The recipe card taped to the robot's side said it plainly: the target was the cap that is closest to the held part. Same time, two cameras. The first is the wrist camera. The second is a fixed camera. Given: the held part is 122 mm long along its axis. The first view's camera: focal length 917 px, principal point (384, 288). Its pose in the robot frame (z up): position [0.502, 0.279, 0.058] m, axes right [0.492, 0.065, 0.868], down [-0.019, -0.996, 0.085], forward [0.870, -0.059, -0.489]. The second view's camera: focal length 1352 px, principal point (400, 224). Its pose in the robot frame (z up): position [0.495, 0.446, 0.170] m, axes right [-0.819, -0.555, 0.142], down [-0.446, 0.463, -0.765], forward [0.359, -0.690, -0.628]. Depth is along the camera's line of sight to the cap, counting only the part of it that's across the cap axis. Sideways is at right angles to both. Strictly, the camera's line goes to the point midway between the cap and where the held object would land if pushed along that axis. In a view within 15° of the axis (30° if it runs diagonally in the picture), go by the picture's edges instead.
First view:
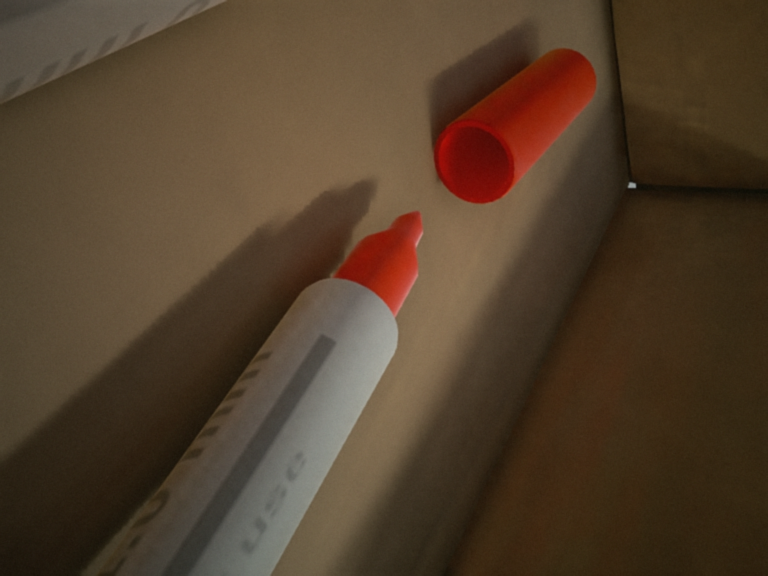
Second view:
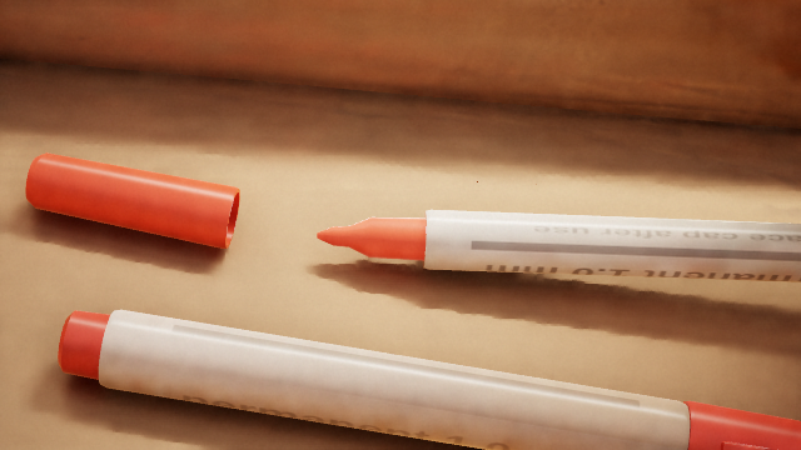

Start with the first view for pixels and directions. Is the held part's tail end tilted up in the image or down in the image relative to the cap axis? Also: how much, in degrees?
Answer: Down, 10 deg
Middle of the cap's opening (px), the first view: (473, 163)
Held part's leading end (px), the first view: (417, 214)
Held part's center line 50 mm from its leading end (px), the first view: (197, 557)
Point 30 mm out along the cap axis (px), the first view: (359, 265)
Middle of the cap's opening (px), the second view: (232, 218)
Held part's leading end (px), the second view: (316, 235)
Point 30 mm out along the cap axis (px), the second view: (390, 249)
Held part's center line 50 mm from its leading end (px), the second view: (582, 245)
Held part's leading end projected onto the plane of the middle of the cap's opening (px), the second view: (233, 218)
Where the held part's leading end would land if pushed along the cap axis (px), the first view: (471, 164)
